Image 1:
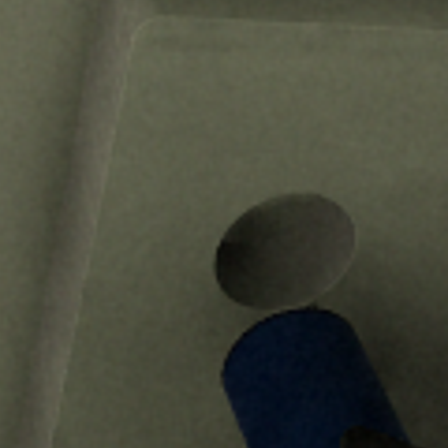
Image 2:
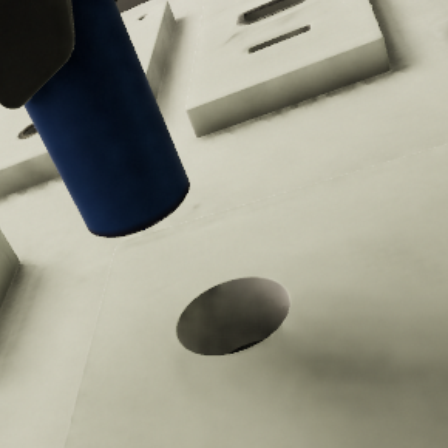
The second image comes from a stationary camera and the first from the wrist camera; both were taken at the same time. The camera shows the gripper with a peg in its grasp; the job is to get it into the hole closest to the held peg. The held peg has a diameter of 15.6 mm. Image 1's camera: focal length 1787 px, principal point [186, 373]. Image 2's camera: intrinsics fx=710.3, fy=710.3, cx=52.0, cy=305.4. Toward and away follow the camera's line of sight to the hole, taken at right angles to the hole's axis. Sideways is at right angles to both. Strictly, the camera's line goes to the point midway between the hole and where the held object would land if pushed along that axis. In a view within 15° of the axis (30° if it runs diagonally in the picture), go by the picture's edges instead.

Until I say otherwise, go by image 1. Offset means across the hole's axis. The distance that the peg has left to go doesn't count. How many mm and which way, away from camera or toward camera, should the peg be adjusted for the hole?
4.8 mm away from the camera.
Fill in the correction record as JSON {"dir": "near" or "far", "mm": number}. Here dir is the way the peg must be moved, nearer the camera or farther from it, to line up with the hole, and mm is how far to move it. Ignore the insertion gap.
{"dir": "far", "mm": 4.8}
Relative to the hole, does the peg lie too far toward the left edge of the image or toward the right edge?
It lies too far toward the left edge.
